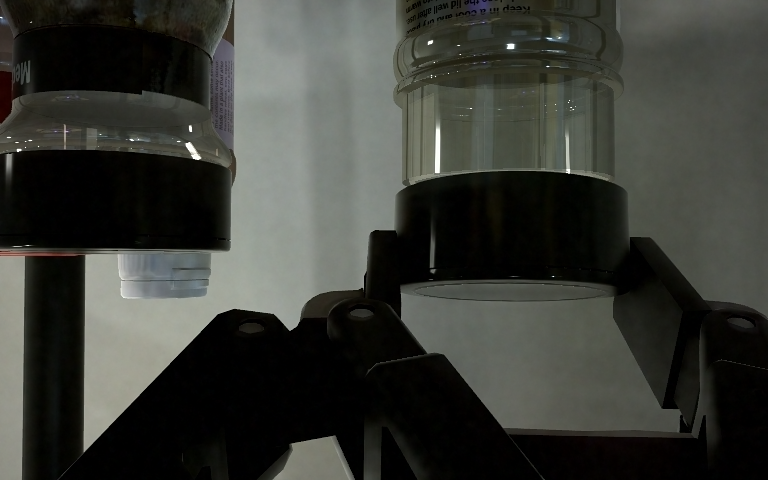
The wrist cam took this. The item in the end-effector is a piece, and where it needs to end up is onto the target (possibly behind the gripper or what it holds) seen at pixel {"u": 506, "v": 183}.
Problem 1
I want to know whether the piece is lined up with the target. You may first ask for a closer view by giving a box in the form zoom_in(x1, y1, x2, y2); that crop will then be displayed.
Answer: zoom_in(338, 10, 768, 440)
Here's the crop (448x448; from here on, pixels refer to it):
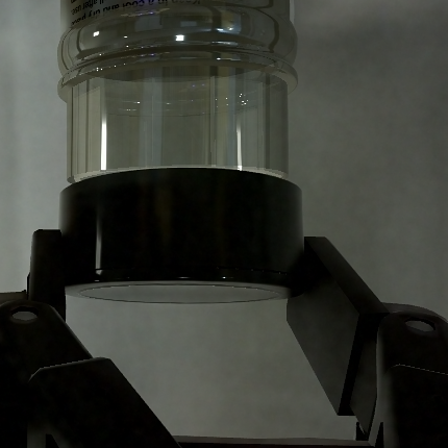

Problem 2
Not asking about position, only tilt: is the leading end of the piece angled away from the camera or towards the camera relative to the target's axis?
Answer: Away

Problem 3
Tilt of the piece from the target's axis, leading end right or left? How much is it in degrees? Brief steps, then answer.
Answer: Leading end at [177, 198]
20 mm back along its center line: [177, 285]
If it were straight, that would be at [177, 285]
The difference has a component of 0.2 px left
At about 4.49 px/mm, that's 0.2 / 4.49 = 0.0 mm
Its tail end leans asin(0.0 / 20) = 0° that way
Answer: 0 degrees
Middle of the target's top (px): [175, 180]
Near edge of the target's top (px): [174, 166]
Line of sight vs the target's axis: 83 degrees
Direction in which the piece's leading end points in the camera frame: [0.03, -0.99, 0.17]
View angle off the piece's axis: 77 degrees
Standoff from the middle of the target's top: 4.5 mm
